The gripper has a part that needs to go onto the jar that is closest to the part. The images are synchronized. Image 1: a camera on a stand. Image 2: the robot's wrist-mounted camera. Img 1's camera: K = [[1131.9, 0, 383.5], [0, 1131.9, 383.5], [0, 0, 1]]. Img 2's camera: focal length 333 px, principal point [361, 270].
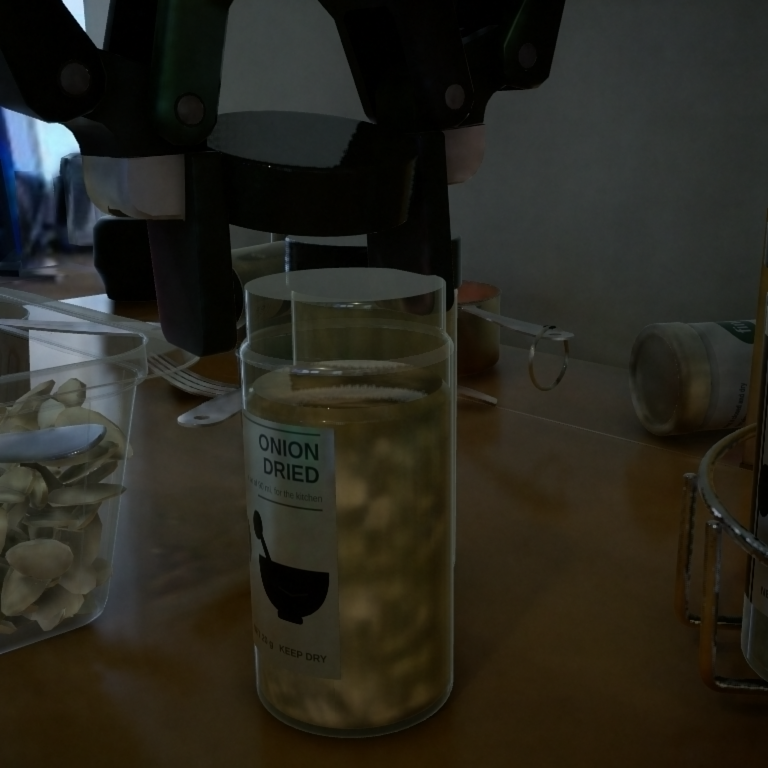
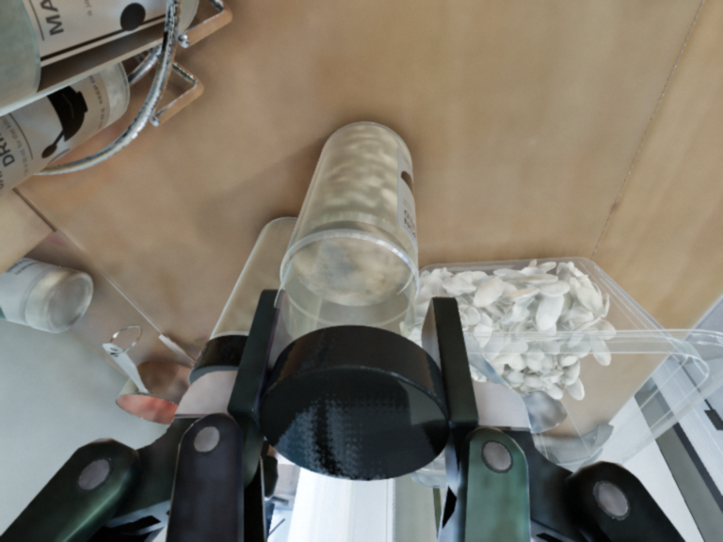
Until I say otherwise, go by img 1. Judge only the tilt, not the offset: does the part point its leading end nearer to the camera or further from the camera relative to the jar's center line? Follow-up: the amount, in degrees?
12 degrees further

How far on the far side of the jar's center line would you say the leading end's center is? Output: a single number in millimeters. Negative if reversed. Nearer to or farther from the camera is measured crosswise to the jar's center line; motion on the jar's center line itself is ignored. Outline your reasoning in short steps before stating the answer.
Img 1: leading end at [299, 200], jar at [345, 282]
Img 2: leading end at [356, 388], jar at [344, 319]
Let g be the gap along the axis, d the offset away from img 1's camera, and s the offset to the right in img 1
s ≈ -8.6 mm
In img 1 it looks 16.2 mm out along the axis: 0.99 g + 0.16 d = 16.2
In img 2 it looks 17.3 mm out along the axis: 0.81 g + 0.54 d - 0.24 s = 17.3
Solving: g = 15.6 mm, d = 4.8 mm
Answer: 4.8

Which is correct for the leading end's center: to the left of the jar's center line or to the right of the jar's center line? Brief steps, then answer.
Leading end at [299, 200], jar at [345, 282]
Gap along the axis ≈ 15.6 mm
Pushed straight on, it lands at [301, 279]
Its miss has a component of 43.6 px to the left
Scale that way ≈ 5.08 px/mm
Offset = 43.6 / 5.08 = 8.6 mm
Answer: left
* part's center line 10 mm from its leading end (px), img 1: [302, 149]
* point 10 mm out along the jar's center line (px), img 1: [344, 231]
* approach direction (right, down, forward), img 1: [0.01, 0.97, 0.25]
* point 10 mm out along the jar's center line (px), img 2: [339, 350]
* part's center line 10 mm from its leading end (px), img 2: [353, 423]
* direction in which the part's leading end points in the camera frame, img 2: [0.06, -0.53, 0.84]
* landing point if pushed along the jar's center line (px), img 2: [362, 337]

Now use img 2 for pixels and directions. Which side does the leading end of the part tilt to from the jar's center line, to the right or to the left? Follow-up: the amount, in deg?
0 degrees

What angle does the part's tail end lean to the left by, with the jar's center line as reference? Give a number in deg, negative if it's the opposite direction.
0
